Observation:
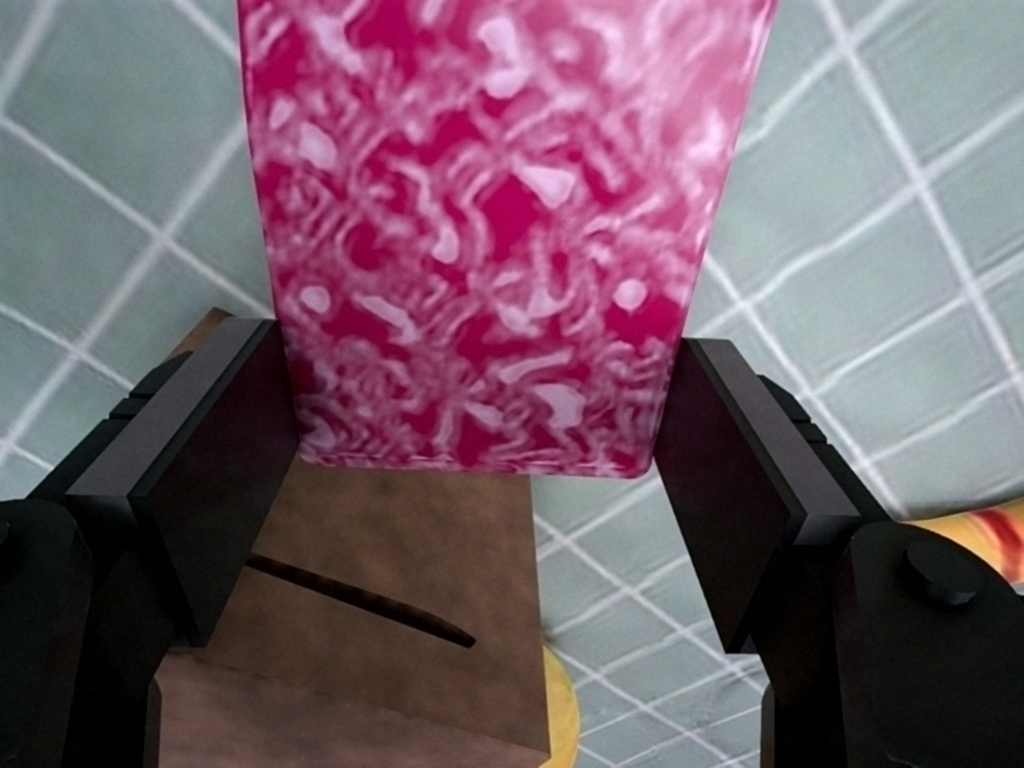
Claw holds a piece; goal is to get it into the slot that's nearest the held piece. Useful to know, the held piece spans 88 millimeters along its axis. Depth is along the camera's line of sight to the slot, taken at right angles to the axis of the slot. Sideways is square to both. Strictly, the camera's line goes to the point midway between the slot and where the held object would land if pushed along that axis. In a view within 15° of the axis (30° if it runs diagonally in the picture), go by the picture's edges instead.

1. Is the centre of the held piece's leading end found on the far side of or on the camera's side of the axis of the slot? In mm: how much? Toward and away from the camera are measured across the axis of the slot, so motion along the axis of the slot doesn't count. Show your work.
Leading end at x=477, y=473, slot at x=339, y=589
Gap along the axis ≈ 40.1 mm
Pushed straight in, it lands at x=373, y=599
Its miss has a component of 12.3 px away from the camera
Scale that way ≈ 4.46 px/mm
Offset = 12.3 / 4.46 = 2.8 mm
Answer: Far side, 2.8 mm

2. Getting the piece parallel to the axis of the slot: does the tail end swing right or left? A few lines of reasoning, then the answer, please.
Leading end at x=477, y=473
50 mm back along its center line: x=503, y=152
If it were straight, that would be at x=683, y=220
The difference has a component of 180.5 px left
At about 8.22 px/mm, that's 180.5 / 8.22 = 22.0 mm
Its tail end leans asin(22.0 / 50) = 26° that way, so its leading end points right
Answer: Right

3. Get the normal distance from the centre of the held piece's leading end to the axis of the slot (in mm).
7.0 mm
